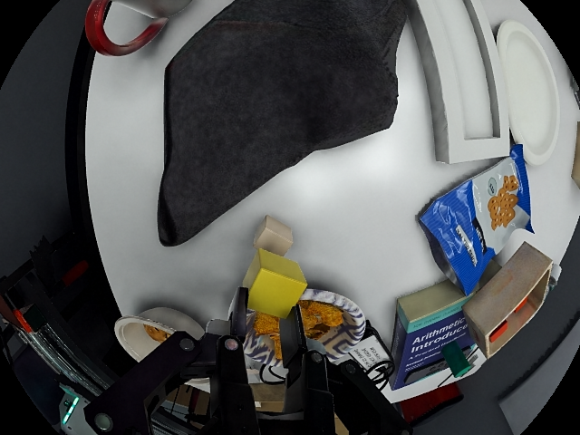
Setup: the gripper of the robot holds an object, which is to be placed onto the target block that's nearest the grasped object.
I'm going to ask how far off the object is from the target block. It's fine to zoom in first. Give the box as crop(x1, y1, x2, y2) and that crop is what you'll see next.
crop(210, 190, 340, 320)
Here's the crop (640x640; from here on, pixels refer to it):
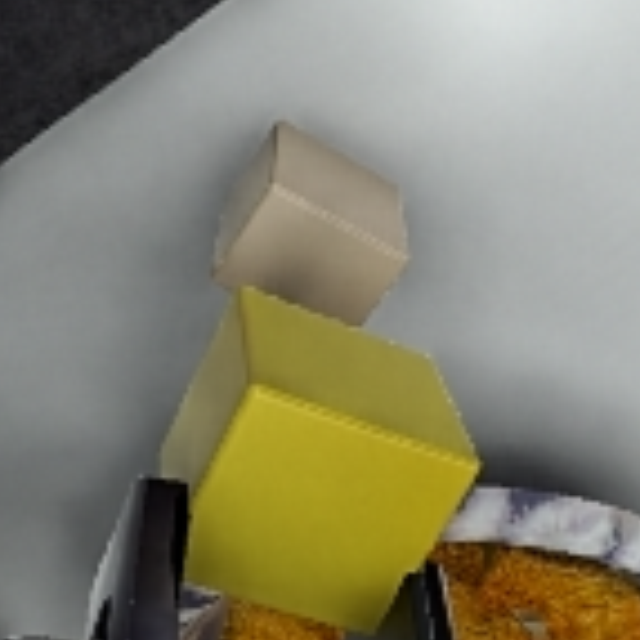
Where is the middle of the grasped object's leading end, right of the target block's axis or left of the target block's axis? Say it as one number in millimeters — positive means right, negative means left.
-0.1
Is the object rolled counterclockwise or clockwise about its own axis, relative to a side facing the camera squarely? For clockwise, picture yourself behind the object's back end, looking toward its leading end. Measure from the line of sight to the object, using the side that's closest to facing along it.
Clockwise
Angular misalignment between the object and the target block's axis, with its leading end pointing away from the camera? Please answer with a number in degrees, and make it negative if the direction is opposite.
7.4
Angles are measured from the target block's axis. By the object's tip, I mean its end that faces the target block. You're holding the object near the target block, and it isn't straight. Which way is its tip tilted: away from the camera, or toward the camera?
away
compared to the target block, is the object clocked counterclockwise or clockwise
counterclockwise
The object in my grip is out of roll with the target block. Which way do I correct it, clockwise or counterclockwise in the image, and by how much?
Clockwise, by 5.8°.
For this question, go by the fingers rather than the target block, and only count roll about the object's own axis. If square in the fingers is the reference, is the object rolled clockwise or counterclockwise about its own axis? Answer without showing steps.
Clockwise
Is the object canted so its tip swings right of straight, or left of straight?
Left
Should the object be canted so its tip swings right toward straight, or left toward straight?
Right
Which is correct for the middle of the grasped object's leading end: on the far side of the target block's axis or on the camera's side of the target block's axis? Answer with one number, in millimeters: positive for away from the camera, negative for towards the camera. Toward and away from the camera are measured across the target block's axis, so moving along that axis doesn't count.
2.2
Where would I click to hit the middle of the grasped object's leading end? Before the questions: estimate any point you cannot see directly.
(294, 405)
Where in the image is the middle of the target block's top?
(308, 271)
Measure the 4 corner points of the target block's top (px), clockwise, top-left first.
(270, 182), (412, 261), (343, 354), (206, 281)
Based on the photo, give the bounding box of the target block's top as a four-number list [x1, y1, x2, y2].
[206, 182, 412, 354]
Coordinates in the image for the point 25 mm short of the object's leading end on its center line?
(308, 507)
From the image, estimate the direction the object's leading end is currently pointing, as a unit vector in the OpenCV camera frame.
[-0.14, -0.26, 0.95]
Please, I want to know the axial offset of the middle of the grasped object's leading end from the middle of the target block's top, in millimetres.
34.6 mm
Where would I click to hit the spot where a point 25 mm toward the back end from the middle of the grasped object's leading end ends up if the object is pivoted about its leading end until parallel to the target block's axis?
(283, 526)
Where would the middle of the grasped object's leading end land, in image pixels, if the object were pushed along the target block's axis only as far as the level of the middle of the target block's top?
(306, 283)
